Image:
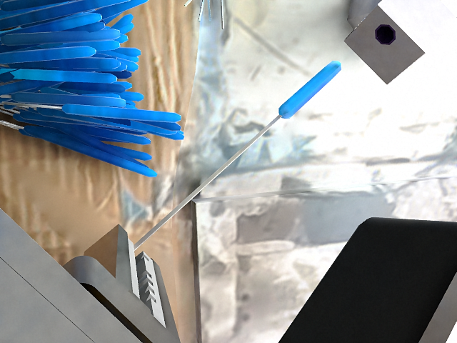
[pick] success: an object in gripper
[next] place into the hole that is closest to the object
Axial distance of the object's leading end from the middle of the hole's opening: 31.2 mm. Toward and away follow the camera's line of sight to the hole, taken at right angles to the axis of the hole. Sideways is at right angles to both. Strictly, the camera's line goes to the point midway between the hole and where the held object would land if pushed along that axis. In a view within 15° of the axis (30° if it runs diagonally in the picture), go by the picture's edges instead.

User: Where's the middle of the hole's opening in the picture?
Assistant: (385, 34)

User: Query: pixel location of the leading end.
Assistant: (338, 64)

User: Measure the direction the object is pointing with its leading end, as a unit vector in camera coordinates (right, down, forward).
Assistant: [0.61, -0.56, 0.56]

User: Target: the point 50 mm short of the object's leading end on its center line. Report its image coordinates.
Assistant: (273, 122)

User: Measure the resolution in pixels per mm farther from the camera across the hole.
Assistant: 2.0

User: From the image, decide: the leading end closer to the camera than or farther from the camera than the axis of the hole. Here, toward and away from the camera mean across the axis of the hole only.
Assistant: farther

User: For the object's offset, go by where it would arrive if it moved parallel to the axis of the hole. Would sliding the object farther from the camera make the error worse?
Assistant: Yes

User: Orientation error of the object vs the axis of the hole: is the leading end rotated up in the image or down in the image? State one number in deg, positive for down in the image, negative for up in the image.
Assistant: 1

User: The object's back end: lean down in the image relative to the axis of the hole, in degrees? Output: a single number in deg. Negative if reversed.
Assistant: -1

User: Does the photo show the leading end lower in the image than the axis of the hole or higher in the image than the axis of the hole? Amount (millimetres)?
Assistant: higher, 4.9 mm

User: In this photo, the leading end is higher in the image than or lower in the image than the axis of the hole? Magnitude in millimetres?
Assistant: higher, 4.9 mm

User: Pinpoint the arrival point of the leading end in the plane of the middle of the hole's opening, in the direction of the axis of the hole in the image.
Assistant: (370, 34)
